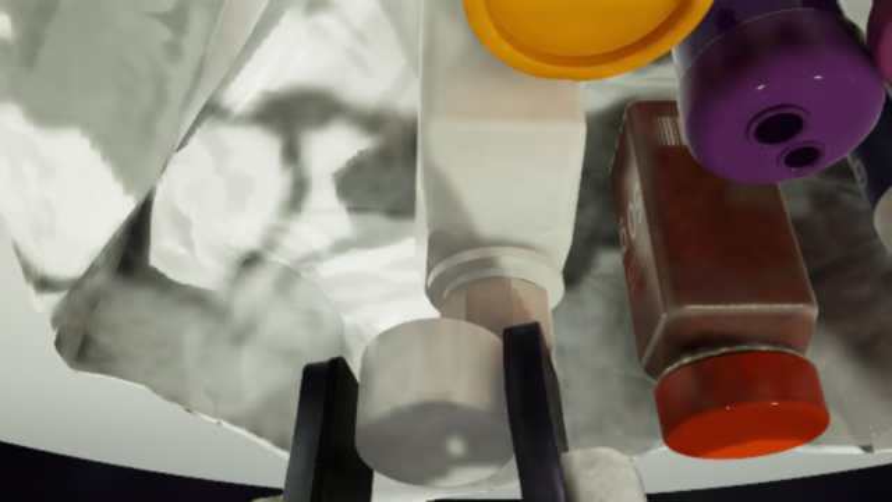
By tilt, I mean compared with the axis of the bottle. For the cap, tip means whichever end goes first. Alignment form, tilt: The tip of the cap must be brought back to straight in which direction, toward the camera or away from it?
The tip must be brought back 12° toward the camera.
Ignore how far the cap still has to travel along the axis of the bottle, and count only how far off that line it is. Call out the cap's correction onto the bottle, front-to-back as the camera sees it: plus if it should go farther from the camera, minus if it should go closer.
+8.0 mm
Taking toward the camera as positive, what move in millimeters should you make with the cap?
-8.0 mm
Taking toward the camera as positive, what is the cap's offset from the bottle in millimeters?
8.0 mm
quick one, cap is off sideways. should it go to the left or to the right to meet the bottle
to the right
